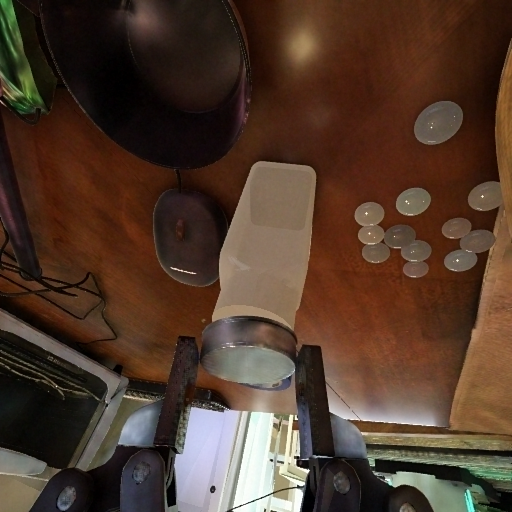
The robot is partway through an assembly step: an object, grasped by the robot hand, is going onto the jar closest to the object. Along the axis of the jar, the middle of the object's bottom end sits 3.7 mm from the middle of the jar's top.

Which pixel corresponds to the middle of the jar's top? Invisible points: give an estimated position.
[251, 328]
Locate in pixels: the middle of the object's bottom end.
[249, 340]
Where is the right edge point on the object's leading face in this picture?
[297, 345]
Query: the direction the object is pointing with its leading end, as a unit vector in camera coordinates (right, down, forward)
[0.05, -0.73, 0.68]
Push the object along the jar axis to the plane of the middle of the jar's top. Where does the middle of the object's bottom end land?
[251, 332]
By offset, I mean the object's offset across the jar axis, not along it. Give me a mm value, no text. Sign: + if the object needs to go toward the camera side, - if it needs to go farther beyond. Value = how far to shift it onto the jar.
5
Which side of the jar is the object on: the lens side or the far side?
the far side
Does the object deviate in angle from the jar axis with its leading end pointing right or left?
left
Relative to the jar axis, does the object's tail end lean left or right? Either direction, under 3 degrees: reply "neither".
right
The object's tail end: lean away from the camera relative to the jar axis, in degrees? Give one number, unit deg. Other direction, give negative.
-2
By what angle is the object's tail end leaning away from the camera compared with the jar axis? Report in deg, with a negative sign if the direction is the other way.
-2
